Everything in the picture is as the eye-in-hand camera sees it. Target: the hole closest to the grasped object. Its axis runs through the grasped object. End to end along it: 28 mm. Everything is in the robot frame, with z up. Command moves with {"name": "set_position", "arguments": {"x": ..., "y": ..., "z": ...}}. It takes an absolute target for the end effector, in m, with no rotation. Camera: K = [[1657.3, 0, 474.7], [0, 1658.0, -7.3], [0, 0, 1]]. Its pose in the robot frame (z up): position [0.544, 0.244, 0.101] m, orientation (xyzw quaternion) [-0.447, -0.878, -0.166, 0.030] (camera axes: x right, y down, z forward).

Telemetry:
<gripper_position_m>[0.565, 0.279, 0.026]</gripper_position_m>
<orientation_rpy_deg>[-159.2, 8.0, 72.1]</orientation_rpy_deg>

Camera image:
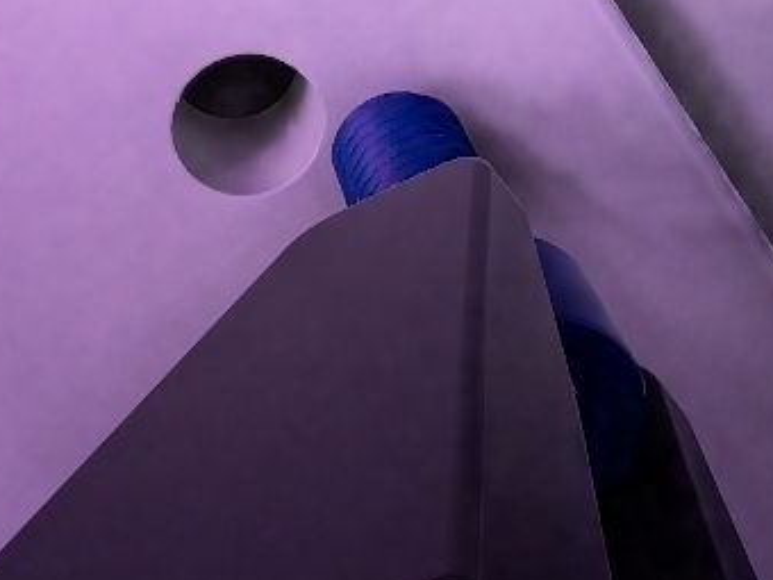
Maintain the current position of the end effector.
{"name": "set_position", "arguments": {"x": 0.565, "y": 0.279, "z": 0.026}}
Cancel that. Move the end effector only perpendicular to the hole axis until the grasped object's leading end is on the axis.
{"name": "set_position", "arguments": {"x": 0.569, "y": 0.271, "z": 0.026}}
